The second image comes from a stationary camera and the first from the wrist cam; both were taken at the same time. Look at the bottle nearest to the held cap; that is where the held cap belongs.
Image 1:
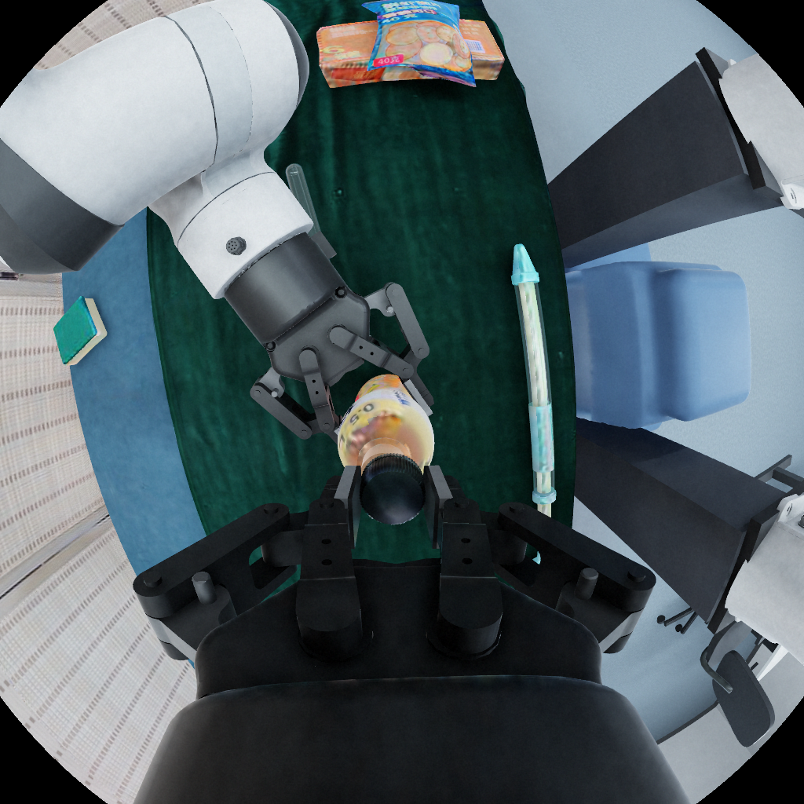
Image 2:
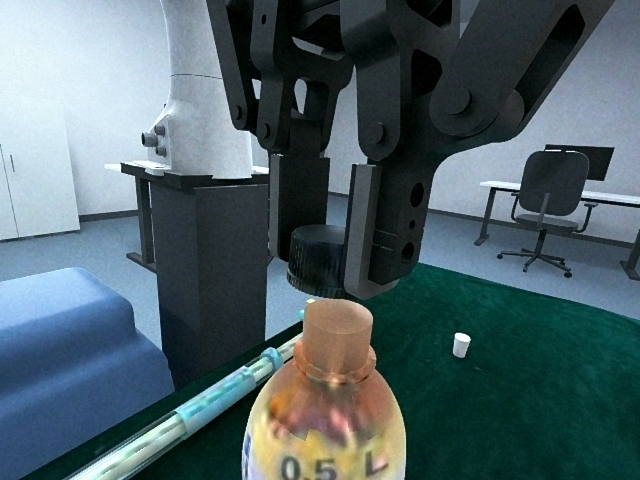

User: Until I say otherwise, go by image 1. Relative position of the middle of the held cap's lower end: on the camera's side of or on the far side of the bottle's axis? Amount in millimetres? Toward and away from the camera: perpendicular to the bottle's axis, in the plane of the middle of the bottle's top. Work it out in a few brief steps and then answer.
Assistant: Image 1: leading end at (392, 481), bottle at (384, 475)
Image 2: leading end at (329, 280), bottle at (338, 314)
Let g be the gap along the axis, d the offset away from image 1's camera, and s the offset to the right in image 1
s ≈ 3.9 mm
In image 1 it looks 2.8 mm out along the axis: 0.39 g + 0.92 d - 0.03 s = 2.8
In image 2 it looks 11.1 mm out along the axis: 0.87 g + 0.37 d + 0.32 s = 11.1
Solving: g = 12.2 mm, d = -2.0 mm
So: 2.0 mm to the camera's side
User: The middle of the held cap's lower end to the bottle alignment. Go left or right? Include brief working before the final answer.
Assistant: Leading end at (392, 481), bottle at (384, 475)
Gap along the axis ≈ 12.0 mm
Pushed straight on, it lands at (392, 472)
Its miss has a component of 7.7 px right
Scale that way ≈ 1.96 px/mm
Offset = 7.7 / 1.96 = 3.9 mm
So: left
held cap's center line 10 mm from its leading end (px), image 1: (392, 491)
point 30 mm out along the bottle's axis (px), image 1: (383, 502)
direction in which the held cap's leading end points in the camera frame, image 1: [-0.04, -0.22, 0.97]
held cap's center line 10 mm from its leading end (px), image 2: (332, 253)
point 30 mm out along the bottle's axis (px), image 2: (346, 233)
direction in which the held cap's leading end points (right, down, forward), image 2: [-0.10, 0.96, 0.25]
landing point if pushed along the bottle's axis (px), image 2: (326, 311)
